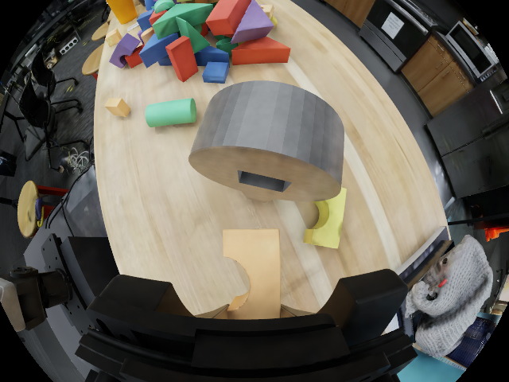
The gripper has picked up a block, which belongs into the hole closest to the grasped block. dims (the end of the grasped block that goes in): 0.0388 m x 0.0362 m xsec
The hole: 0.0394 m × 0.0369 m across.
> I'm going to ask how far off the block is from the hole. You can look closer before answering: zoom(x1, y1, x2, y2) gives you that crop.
zoom(150, 120, 400, 370)
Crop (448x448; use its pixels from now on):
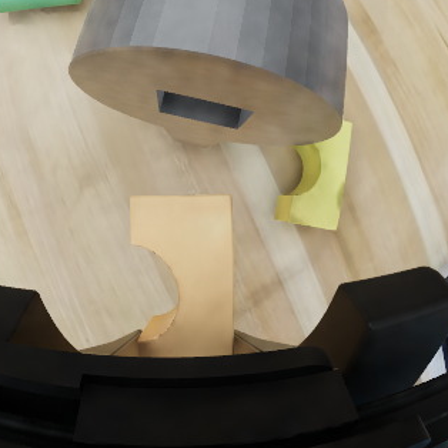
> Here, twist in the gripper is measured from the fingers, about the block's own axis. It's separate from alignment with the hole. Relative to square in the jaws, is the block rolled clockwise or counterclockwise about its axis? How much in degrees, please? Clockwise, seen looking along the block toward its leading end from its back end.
counterclockwise, 5.9°
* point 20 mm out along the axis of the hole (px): (192, 156)
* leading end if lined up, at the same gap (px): (183, 195)
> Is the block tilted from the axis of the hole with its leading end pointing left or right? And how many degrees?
left, 13.5°
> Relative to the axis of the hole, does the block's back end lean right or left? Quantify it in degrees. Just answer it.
right, 13.5°
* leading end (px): (184, 195)
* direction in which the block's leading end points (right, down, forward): [-0.02, -0.98, 0.21]
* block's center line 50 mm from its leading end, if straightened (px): (158, 307)
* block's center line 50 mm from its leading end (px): (186, 310)
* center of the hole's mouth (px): (201, 111)
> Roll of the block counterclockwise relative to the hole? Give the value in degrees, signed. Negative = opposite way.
7.1
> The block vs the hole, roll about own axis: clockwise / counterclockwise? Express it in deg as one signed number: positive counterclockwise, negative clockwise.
7.1
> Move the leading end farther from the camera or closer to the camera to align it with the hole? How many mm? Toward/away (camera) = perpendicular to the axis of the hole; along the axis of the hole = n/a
Hard to tell from this view: probably between 5 mm closer and 6 mm farther. I'd look again from closer, or from another side.
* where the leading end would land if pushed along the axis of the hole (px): (202, 111)
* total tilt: 13.5°
